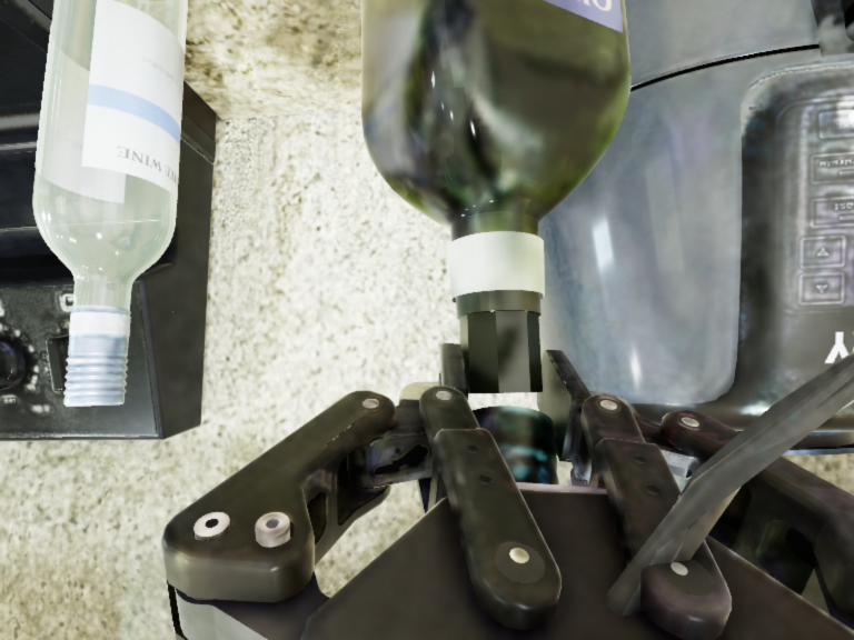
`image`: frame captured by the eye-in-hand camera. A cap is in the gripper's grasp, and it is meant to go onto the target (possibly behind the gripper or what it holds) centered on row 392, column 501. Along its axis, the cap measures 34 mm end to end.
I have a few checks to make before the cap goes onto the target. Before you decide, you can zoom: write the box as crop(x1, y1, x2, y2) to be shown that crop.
crop(420, 370, 560, 510)
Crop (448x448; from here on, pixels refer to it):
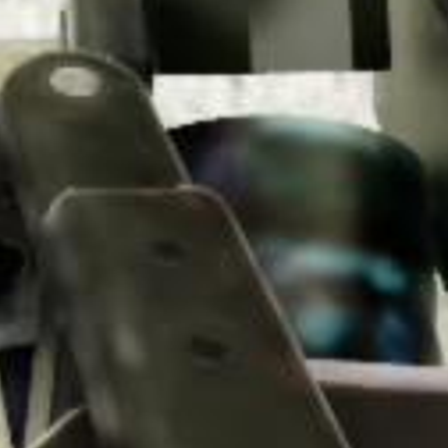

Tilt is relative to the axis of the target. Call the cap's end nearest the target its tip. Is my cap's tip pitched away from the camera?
Yes.

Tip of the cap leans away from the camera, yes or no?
Yes

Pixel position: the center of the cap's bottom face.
[267, 179]

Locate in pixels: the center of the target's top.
[259, 72]

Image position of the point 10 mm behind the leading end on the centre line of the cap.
[271, 276]

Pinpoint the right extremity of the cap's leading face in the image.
[425, 177]

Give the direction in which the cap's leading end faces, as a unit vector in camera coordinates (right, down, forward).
[0.05, -0.82, 0.57]

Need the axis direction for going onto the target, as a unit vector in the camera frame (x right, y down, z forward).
[-0.02, -0.99, 0.14]

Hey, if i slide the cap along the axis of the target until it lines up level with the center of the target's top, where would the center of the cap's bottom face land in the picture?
[262, 72]

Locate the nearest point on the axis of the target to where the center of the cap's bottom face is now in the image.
[263, 179]

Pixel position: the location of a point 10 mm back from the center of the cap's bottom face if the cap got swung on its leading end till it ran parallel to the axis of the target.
[271, 281]
